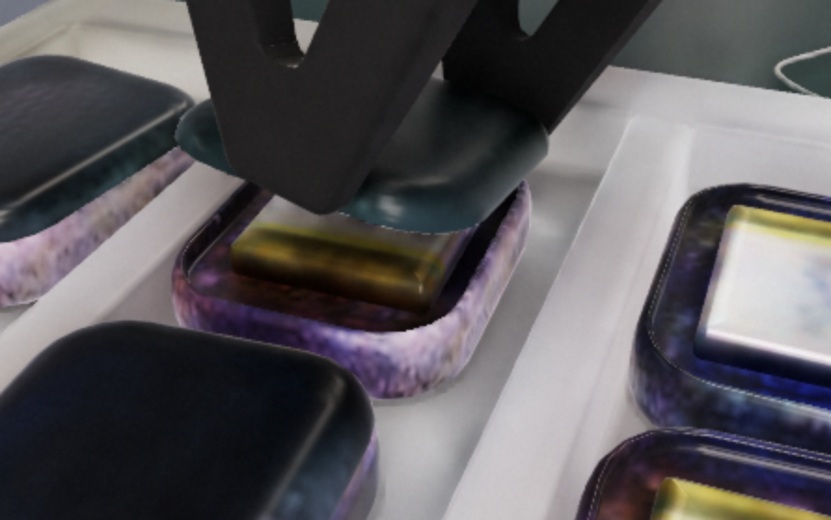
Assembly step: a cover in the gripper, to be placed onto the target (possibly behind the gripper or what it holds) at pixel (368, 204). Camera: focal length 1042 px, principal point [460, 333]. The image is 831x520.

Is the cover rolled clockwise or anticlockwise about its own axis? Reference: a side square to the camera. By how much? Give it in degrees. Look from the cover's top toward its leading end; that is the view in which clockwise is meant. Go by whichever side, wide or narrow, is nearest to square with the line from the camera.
21 deg clockwise
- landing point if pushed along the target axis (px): [379, 198]
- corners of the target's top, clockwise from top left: [320, 137], [497, 169], [427, 286], [223, 243]
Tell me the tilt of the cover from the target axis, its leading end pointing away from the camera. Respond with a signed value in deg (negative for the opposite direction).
-7
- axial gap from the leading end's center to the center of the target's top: 0.0086 m
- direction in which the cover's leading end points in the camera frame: [-0.20, 0.84, 0.50]
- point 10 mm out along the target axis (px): [365, 135]
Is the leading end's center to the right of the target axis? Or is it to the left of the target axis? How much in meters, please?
0.0014 m right
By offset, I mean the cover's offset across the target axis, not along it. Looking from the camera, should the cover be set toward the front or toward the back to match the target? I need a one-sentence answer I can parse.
It should be set toward the front.
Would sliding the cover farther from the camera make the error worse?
Yes
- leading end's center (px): [377, 140]
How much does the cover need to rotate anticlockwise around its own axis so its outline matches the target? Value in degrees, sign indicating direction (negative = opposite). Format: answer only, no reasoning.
3
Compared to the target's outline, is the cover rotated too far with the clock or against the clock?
with
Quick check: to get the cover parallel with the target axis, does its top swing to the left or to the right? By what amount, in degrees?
11 deg left
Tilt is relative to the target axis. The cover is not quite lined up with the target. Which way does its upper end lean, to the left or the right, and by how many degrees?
To the right, 11°
